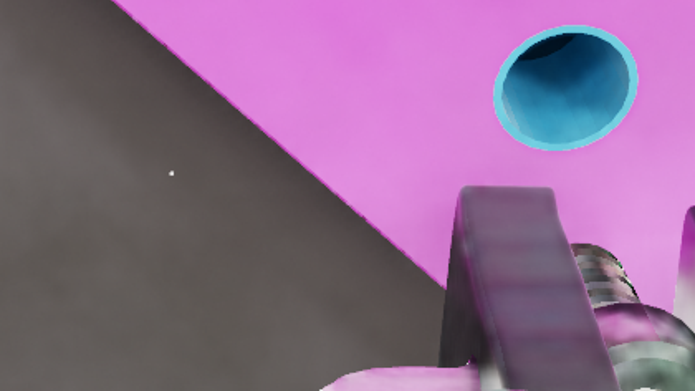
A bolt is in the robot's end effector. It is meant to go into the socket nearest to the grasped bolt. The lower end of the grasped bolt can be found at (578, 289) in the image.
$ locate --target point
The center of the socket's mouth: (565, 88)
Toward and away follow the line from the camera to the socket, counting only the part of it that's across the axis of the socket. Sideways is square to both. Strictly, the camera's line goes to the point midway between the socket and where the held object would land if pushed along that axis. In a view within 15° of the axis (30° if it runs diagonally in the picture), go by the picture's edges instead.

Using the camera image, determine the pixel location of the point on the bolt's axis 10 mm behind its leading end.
(604, 346)

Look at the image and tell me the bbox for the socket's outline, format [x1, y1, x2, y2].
[501, 32, 629, 143]

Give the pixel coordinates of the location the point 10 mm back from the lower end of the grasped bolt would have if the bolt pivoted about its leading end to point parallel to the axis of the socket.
(612, 374)

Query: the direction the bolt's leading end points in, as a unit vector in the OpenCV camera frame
[-0.05, -0.19, 0.98]

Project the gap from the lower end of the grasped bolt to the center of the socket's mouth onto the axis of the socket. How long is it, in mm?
25.5 mm

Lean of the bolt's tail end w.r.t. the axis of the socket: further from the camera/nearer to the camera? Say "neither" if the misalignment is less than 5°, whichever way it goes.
Nearer

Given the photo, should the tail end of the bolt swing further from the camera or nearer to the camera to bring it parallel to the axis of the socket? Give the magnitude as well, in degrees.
Further, 14°

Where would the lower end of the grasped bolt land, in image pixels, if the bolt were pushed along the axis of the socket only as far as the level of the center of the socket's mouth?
(506, 111)
